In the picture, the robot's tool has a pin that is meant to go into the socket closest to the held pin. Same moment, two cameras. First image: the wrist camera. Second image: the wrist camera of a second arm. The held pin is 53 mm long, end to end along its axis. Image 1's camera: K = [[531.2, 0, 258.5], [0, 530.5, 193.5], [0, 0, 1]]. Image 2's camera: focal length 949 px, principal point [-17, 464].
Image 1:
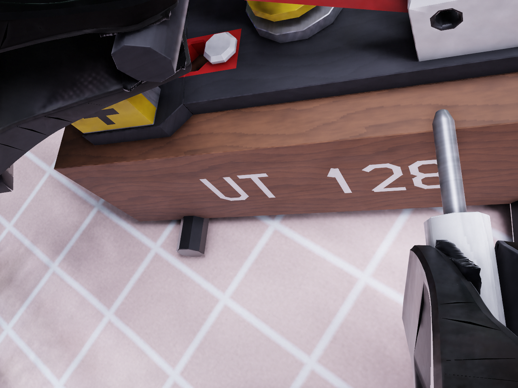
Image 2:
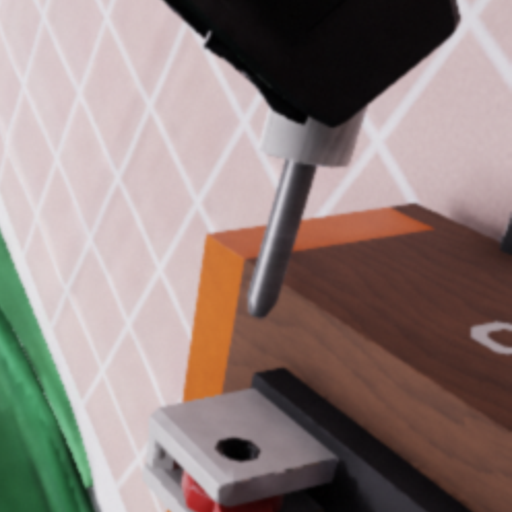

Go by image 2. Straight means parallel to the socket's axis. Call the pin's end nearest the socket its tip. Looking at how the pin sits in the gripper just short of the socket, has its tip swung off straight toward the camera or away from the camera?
Its tip has swung 9° toward the camera.
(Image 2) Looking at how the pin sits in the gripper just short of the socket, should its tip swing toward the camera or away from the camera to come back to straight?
Its tip should swing 9° away from the camera.
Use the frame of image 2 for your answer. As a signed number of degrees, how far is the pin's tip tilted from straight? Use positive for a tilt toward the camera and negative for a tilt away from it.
+9°
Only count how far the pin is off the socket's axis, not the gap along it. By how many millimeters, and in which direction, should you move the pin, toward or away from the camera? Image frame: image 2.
3 mm away from the camera
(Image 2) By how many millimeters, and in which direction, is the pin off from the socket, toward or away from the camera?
3 mm toward the camera
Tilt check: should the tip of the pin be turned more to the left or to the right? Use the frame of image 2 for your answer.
right
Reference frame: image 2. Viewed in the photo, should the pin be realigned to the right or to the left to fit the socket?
Right
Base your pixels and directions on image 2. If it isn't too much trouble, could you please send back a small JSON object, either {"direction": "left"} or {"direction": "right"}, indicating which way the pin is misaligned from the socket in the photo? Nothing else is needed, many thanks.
{"direction": "left"}
